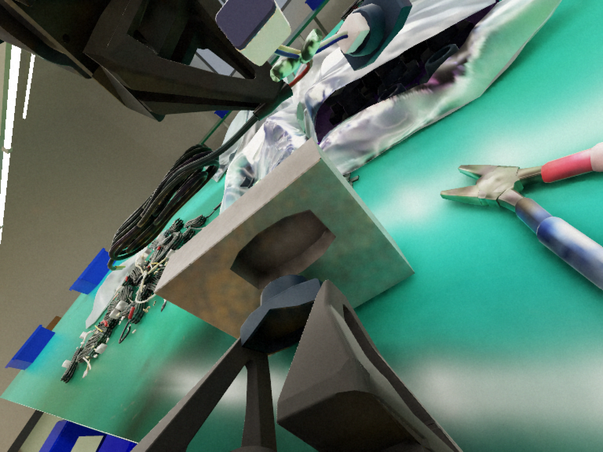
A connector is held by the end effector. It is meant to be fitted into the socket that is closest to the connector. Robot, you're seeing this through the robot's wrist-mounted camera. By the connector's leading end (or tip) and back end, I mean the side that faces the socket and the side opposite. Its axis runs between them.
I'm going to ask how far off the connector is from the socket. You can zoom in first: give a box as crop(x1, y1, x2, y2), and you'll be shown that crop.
crop(180, 170, 390, 380)
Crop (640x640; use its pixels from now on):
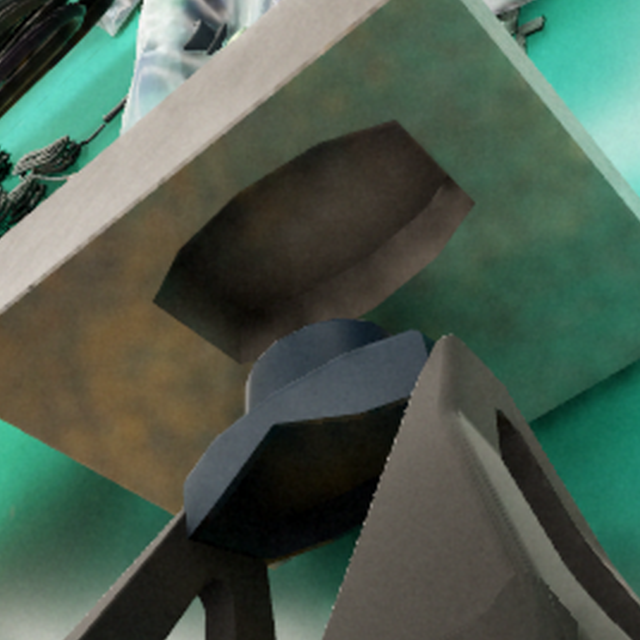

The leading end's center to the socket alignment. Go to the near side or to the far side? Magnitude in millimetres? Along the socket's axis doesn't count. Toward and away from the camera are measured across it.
near side, 19.0 mm

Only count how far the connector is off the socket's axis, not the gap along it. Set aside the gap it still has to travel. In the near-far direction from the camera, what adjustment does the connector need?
Move it nearer the camera.

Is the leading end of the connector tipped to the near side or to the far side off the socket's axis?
near side

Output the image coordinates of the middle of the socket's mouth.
(310, 253)

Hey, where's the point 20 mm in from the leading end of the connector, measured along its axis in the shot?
(340, 464)

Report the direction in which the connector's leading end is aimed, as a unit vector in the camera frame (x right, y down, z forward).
[-0.21, -0.66, 0.72]

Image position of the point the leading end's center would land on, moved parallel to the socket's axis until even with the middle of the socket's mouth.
(318, 332)

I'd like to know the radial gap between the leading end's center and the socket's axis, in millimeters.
19.0 mm
